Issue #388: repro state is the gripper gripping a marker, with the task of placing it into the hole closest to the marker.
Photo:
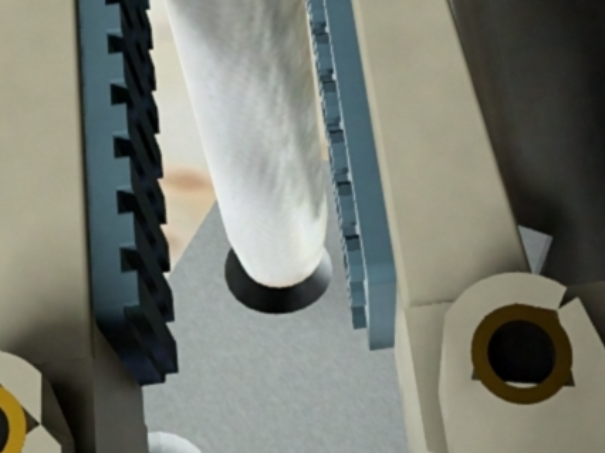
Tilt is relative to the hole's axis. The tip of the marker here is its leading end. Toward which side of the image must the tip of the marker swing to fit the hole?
Left
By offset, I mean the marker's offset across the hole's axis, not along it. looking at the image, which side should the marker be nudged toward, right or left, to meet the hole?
left
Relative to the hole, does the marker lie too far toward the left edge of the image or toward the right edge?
It lies too far toward the right edge.
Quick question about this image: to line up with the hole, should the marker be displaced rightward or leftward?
It should be displaced leftward.
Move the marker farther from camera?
Yes
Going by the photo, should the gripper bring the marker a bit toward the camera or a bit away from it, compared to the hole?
A bit away from the camera, 10 mm.
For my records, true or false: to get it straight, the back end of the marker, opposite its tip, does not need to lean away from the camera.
False
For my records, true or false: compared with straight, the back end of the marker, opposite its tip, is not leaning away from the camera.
True
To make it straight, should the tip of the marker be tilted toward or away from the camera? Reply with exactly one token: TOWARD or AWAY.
TOWARD
